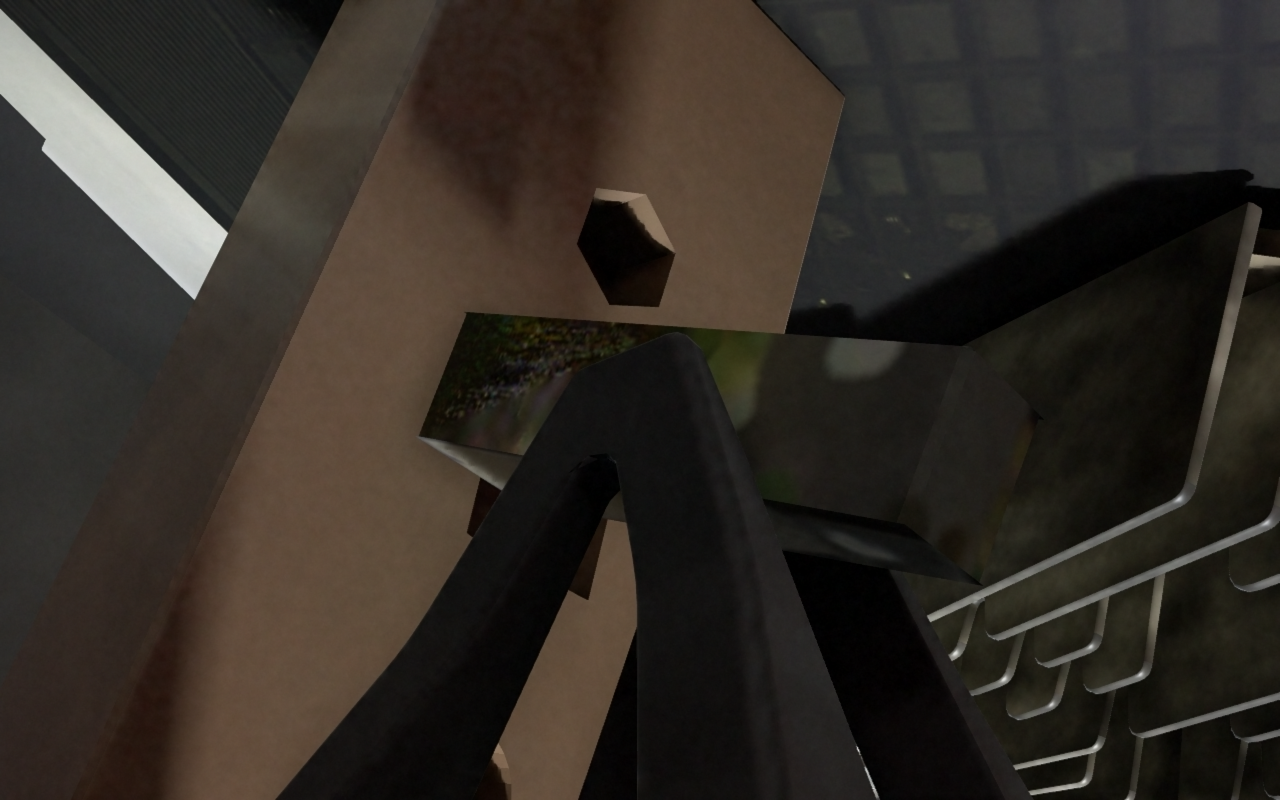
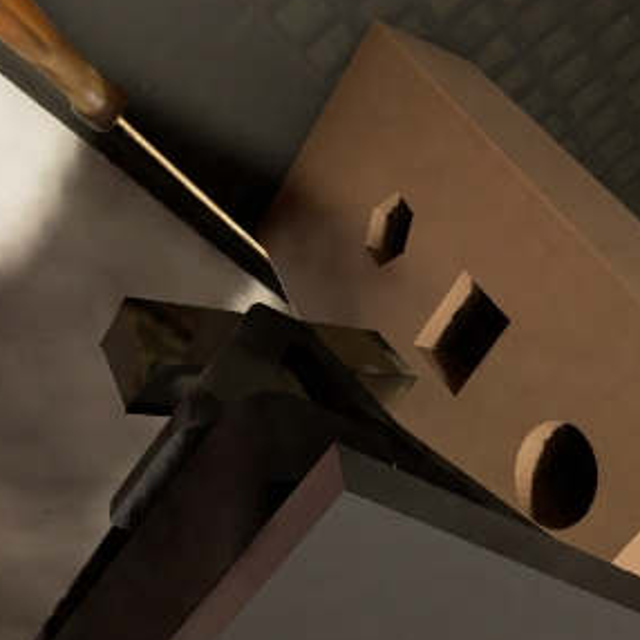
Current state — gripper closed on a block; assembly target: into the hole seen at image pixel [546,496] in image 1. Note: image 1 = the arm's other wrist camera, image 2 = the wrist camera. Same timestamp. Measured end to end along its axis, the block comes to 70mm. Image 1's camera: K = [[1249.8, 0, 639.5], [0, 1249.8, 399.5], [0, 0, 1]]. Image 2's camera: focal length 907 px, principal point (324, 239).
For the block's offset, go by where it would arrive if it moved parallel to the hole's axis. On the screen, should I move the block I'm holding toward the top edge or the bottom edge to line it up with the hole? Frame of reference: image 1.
bottom

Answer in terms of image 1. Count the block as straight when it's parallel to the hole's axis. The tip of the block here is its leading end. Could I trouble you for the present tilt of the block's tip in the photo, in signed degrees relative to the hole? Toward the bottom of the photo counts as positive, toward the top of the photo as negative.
-11°

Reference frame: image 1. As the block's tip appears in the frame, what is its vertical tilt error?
Tip tilted up

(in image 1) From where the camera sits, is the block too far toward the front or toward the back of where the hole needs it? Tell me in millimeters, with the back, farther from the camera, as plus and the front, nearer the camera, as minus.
-15 mm

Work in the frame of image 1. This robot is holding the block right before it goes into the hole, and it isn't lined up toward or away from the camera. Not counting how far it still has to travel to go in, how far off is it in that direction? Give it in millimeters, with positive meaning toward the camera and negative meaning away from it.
+15 mm

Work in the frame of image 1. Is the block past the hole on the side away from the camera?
No

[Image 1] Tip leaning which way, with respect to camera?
Away from the camera.

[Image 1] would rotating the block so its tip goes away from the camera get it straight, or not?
no

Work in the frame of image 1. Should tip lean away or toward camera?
toward
